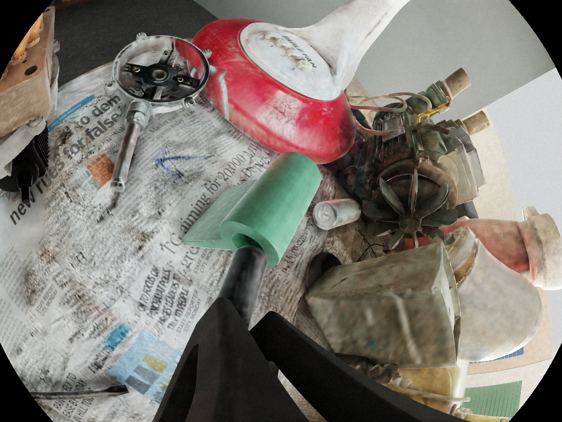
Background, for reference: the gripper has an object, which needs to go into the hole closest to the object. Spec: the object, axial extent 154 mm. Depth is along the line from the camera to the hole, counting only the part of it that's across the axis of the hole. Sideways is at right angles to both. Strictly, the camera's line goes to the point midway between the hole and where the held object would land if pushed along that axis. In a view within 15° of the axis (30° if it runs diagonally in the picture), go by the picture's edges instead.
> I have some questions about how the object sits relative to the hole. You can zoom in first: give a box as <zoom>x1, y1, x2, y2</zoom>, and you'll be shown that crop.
<zoom>200, 200, 330, 330</zoom>
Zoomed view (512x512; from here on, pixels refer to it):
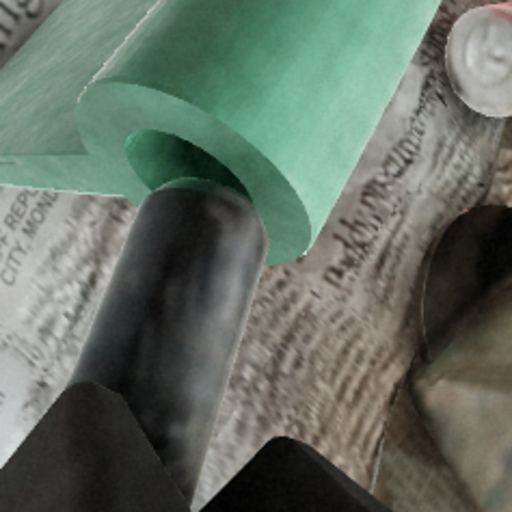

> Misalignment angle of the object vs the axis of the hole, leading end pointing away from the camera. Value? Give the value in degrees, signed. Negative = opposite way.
8

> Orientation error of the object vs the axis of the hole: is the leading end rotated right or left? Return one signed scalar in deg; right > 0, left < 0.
-11

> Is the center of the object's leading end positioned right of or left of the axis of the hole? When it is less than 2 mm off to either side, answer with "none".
right

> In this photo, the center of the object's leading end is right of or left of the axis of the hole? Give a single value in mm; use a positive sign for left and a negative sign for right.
-3.3

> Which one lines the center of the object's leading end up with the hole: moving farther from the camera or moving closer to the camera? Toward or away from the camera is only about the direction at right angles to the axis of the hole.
farther
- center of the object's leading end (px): (210, 209)
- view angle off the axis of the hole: 64°
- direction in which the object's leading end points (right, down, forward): [0.21, -0.68, 0.71]
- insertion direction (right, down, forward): [0.42, -0.66, 0.62]
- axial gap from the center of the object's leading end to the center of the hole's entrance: 3.5 mm
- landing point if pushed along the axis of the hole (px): (227, 182)
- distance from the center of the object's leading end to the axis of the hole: 5.9 mm
